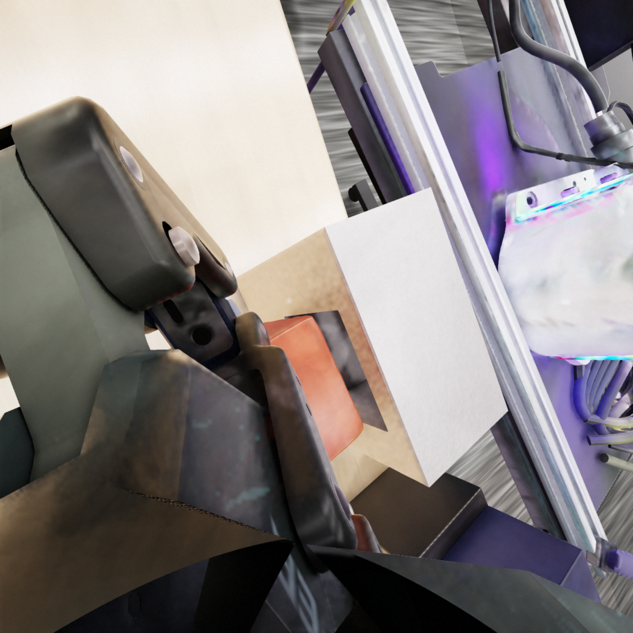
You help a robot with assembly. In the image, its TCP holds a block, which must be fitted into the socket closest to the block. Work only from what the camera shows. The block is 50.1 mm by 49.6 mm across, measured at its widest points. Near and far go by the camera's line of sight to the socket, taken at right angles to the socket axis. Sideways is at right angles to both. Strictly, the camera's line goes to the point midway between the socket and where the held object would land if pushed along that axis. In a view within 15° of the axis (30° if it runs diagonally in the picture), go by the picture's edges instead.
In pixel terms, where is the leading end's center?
(307, 370)

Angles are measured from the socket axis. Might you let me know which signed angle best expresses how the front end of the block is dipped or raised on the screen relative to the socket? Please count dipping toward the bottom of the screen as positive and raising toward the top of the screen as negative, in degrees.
-3°

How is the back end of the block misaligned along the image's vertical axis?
Tilted down

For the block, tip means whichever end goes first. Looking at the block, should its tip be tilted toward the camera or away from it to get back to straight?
toward

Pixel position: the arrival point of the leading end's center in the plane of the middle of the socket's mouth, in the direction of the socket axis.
(324, 360)

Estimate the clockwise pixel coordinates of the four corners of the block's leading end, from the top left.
(260, 322), (314, 312), (367, 429), (303, 411)

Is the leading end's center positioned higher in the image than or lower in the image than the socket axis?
higher

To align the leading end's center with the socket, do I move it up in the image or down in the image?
down

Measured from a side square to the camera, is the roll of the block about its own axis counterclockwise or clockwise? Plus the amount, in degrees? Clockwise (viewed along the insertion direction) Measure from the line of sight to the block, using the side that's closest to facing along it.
19° clockwise

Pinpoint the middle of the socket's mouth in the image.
(329, 367)

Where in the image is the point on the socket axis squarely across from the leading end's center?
(312, 377)
